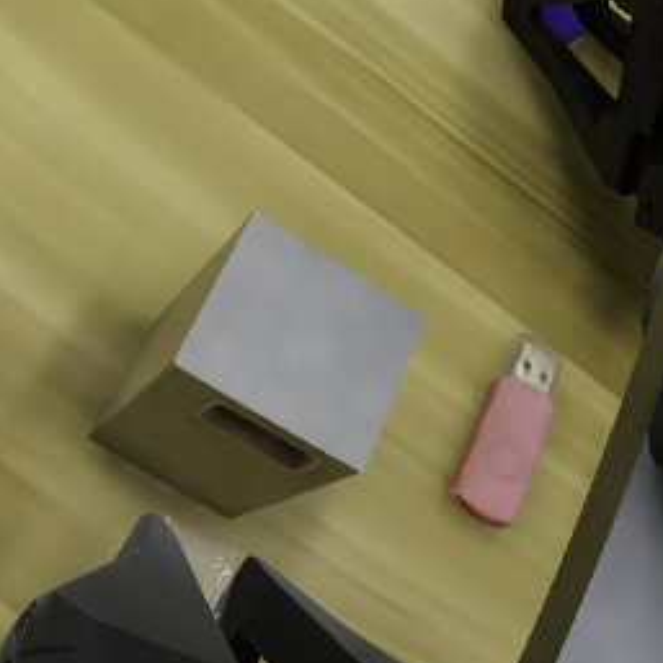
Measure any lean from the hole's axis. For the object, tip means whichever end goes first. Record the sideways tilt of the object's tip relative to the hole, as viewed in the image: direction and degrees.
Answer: Left, 7°
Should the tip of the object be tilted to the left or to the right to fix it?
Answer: The tip should be tilted to the right.
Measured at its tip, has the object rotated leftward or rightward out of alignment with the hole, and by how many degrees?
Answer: Leftward, 7°
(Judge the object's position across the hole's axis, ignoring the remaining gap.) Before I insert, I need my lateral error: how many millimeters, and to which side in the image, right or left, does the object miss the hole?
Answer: 2.2 mm, left
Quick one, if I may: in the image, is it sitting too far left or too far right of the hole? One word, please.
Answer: left
